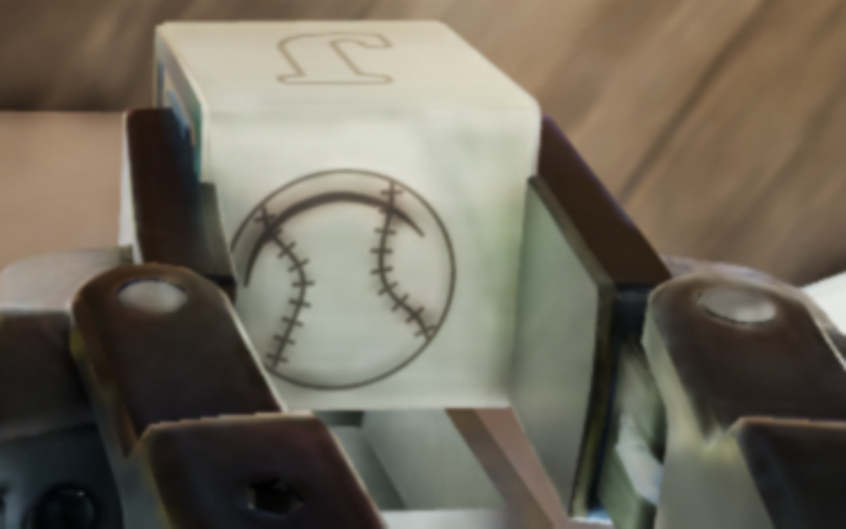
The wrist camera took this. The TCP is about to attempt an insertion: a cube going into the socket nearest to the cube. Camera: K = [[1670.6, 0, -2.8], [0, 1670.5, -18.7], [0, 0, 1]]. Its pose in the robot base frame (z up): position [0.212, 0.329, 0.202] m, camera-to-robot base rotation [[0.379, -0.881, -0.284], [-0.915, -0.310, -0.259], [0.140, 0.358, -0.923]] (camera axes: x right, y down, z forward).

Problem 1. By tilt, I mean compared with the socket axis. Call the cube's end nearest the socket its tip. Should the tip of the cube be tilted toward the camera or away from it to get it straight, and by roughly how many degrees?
Away from the camera, 6°
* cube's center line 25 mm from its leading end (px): [330, 106]
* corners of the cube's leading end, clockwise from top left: [147, 285], [423, 281], [519, 414], [190, 419]
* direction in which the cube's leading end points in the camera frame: [-0.01, 0.97, 0.23]
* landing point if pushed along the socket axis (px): [310, 387]
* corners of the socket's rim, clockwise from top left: [89, 316], [381, 314], [509, 508], [162, 518]
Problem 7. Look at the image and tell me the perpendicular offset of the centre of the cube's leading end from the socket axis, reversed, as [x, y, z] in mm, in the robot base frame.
[-1.1, 3.5, 3.0]
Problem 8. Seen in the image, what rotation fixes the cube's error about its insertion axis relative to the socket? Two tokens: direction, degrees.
anticlockwise 6
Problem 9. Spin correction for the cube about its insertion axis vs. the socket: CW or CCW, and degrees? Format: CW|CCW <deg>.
CCW 6
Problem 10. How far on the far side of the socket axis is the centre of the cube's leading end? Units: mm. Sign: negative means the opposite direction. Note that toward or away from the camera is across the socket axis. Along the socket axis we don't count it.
4
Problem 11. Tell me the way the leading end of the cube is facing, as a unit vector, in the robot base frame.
[-0.92, -0.36, 0.14]
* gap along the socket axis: 5 mm
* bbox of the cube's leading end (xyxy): [147, 281, 519, 419]
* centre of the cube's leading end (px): [317, 344]
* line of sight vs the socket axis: 57°
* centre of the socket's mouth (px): [283, 405]
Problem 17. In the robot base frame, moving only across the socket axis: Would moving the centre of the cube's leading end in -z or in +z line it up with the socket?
+z
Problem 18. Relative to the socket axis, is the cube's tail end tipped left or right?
left
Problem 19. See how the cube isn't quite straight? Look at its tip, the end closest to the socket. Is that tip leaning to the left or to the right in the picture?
Right
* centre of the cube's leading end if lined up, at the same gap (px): [291, 361]
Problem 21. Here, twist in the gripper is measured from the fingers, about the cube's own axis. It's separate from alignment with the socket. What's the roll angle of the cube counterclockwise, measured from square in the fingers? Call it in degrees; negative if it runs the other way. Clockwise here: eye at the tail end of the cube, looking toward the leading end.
3
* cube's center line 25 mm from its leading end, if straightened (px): [357, 118]
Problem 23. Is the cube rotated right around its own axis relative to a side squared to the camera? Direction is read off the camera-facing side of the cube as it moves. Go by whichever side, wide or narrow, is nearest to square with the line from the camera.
yes
